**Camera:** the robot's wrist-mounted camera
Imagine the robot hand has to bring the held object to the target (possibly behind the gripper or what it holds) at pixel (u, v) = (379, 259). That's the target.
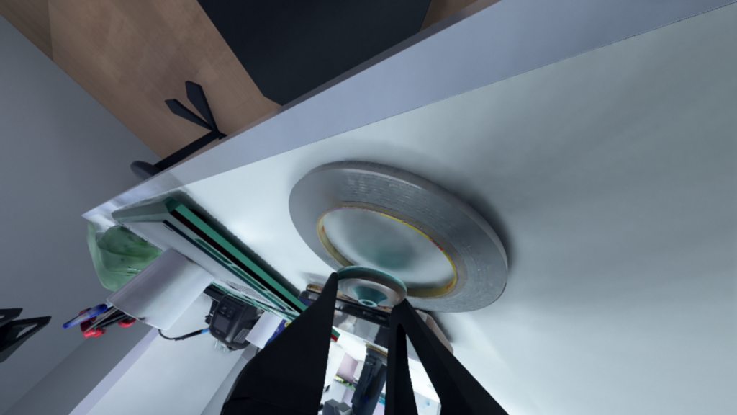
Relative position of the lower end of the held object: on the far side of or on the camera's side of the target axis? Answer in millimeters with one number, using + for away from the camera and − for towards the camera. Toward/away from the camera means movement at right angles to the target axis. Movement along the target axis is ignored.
18
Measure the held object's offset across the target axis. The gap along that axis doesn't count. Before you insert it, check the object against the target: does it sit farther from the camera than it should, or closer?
Farther
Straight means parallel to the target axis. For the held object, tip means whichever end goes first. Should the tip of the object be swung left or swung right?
It should be swung right.
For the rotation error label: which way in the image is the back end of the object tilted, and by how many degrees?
Right, 11°
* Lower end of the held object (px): [371, 280]
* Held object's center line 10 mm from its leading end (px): [367, 296]
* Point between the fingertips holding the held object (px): [365, 292]
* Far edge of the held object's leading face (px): [366, 290]
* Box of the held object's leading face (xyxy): [338, 263, 405, 293]
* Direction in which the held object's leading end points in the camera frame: [0.23, -0.75, 0.62]
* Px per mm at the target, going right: 1.8
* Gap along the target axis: 6 mm
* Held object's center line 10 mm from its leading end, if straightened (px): [364, 295]
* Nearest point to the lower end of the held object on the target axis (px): [375, 268]
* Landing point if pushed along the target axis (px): [375, 271]
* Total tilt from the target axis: 11°
